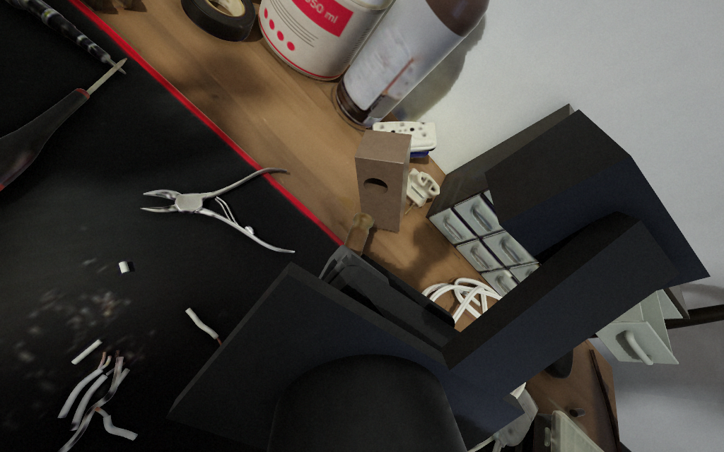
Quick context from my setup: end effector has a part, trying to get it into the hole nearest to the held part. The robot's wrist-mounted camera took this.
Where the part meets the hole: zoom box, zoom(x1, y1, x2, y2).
zoom(320, 160, 450, 290)
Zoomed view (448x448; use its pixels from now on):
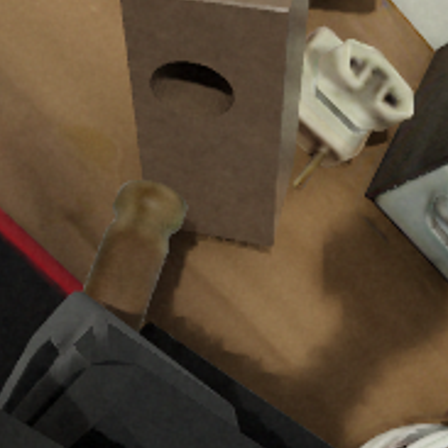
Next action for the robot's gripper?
Move the part 2.6 mm farther from the camera. Then guide it straight in.
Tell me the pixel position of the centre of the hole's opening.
(191, 90)
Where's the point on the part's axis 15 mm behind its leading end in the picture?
(134, 253)
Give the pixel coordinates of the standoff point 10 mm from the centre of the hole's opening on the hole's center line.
(181, 121)
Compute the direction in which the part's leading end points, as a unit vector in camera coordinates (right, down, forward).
[0.27, -0.80, 0.54]
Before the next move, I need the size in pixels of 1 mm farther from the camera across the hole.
2.8
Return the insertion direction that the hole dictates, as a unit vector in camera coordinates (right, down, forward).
[0.27, -0.80, 0.53]
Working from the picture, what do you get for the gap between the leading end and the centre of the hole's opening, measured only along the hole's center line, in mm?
34.0
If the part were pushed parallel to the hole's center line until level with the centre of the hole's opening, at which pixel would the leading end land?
(193, 83)
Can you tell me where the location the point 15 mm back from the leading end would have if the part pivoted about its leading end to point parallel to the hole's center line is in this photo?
(134, 253)
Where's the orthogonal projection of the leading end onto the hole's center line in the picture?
(153, 203)
